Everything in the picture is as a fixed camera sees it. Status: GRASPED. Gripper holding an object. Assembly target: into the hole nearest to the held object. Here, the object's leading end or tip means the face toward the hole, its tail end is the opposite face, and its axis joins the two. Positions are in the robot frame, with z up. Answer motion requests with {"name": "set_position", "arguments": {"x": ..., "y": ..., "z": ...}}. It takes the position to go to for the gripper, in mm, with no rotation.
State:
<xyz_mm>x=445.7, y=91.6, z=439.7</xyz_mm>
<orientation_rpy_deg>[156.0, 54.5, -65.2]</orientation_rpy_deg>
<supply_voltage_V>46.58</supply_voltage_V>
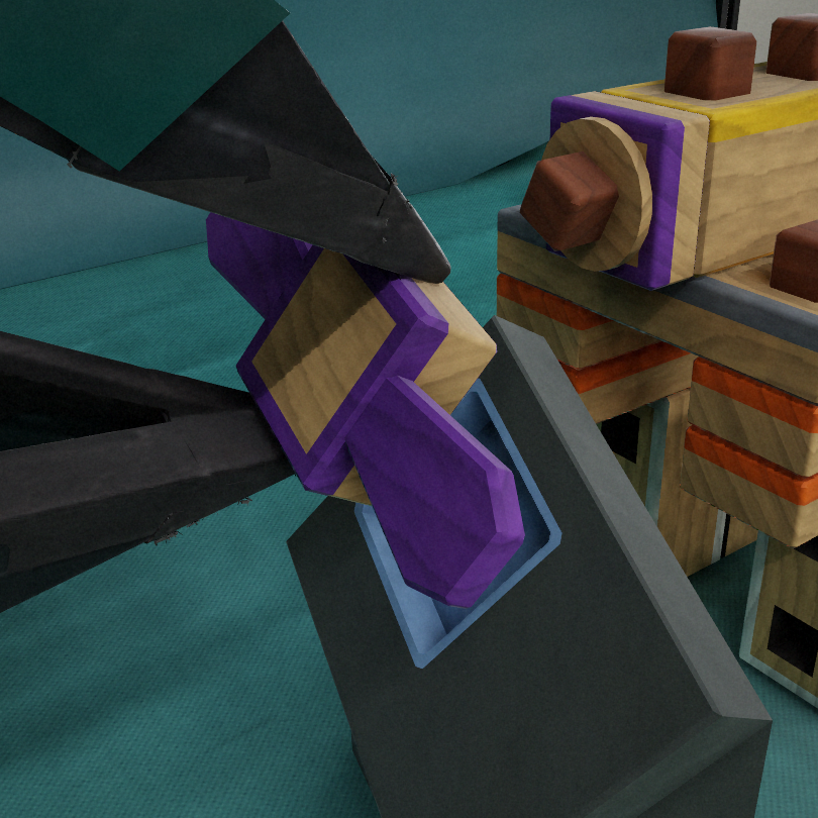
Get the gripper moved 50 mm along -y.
{"name": "set_position", "arguments": {"x": 445.7, "y": 41.6, "z": 439.7}}

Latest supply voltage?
46.58 V
